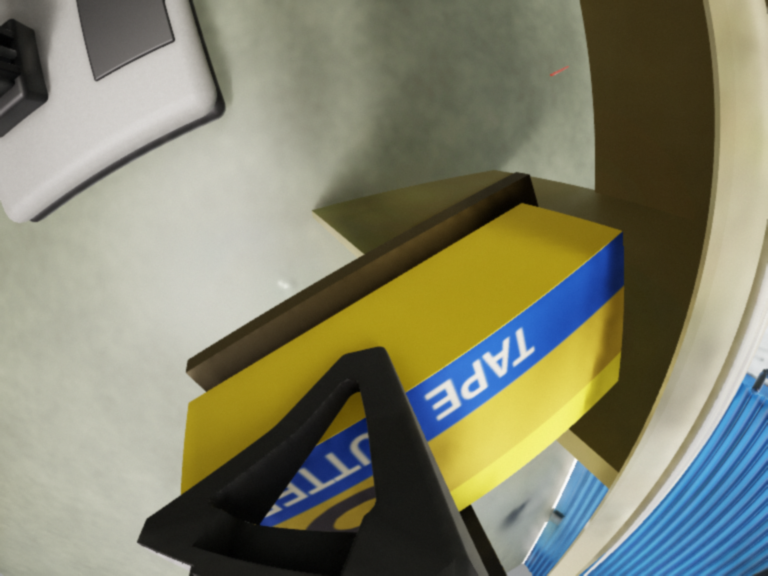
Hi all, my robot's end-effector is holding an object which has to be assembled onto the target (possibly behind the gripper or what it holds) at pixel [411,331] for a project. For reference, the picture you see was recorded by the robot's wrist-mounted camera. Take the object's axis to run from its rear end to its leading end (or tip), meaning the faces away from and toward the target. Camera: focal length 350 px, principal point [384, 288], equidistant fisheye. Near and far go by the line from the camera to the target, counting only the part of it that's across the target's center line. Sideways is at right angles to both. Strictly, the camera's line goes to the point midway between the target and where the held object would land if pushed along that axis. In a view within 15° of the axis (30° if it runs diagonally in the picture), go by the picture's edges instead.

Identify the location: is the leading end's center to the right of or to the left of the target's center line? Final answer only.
Left
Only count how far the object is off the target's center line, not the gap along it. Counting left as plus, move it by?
-15.1 mm
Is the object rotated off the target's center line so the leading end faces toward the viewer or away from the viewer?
Away
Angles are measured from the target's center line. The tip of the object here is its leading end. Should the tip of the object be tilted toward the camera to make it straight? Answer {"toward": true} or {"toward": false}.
{"toward": true}
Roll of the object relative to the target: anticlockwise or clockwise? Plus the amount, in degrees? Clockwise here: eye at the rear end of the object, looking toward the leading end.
Anticlockwise, 1 degree
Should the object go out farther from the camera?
No
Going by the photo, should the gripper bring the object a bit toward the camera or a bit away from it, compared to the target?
A bit toward the camera, 4.6 mm.
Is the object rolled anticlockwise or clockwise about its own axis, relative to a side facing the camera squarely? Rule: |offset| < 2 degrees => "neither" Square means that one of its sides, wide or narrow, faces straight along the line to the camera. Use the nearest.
Clockwise
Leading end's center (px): [400, 369]
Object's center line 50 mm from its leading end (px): [458, 441]
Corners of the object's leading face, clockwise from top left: [188, 402], [521, 203], [546, 333], [295, 495]
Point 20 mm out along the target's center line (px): [432, 352]
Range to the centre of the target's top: 16.6 cm
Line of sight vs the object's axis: 42 degrees
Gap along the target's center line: 10.3 mm
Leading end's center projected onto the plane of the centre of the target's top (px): [391, 357]
